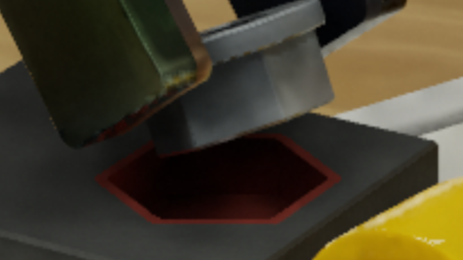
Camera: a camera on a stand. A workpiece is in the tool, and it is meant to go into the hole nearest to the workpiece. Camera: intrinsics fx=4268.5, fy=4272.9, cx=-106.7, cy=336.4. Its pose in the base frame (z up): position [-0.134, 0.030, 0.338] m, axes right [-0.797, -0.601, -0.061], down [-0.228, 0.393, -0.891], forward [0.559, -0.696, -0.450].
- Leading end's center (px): (247, 129)
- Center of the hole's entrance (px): (217, 178)
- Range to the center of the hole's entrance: 48.8 cm
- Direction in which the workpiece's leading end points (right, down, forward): [0.32, 0.94, 0.07]
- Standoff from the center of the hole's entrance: 6.3 mm
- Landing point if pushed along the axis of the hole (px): (248, 180)
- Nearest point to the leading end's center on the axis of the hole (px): (215, 127)

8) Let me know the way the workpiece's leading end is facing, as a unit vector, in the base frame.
[-0.43, 0.13, -0.89]

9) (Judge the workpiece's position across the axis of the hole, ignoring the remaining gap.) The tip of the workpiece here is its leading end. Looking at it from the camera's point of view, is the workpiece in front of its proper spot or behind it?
front

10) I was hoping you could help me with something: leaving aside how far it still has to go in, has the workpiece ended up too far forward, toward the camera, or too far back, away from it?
forward

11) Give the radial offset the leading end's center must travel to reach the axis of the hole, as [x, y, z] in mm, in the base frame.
[3.5, 1.2, 0.0]

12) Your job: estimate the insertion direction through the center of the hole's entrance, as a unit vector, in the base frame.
[0.00, 0.00, -1.00]

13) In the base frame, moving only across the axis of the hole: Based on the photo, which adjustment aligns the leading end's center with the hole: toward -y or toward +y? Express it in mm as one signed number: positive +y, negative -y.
+1.2

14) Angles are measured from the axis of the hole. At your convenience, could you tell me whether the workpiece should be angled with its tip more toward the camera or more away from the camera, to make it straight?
Away

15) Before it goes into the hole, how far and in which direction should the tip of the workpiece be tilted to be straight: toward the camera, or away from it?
21° away from the camera

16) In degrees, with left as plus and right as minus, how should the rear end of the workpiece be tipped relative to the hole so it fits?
-17°

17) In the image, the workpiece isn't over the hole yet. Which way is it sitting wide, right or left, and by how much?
Right, 3.5 mm
